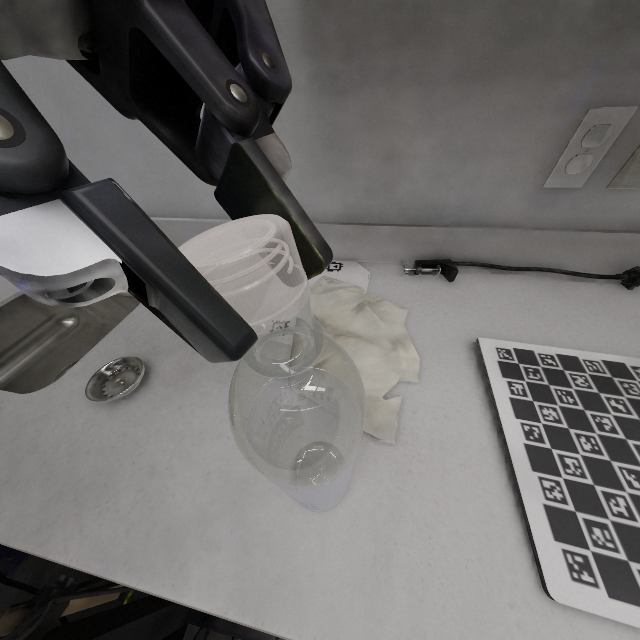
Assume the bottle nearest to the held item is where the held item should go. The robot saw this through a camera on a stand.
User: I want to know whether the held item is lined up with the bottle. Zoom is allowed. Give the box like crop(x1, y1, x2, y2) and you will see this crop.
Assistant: crop(120, 190, 370, 440)
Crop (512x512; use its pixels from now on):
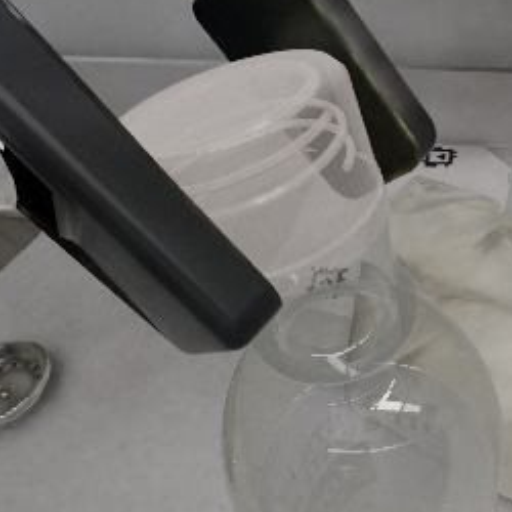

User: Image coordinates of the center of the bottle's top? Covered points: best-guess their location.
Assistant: [332, 299]

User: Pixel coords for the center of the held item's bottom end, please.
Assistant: [286, 225]

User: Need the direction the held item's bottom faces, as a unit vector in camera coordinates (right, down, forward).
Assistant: [0.22, 0.72, 0.66]

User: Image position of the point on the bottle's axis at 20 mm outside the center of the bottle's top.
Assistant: [309, 213]

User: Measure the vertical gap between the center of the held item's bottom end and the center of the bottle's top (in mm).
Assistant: 20

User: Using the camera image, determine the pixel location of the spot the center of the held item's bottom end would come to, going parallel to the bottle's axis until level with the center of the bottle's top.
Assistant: [313, 310]

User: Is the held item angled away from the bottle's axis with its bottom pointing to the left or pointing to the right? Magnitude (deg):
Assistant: 7.9 degrees right

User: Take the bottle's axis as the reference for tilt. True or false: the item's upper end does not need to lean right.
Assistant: false

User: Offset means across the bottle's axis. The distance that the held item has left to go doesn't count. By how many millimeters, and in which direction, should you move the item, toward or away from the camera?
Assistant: 1 mm away from the camera

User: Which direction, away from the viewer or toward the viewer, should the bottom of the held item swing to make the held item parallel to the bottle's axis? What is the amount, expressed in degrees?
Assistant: 7.2 degrees away

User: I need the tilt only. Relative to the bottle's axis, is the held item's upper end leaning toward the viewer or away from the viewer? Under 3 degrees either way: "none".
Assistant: Away
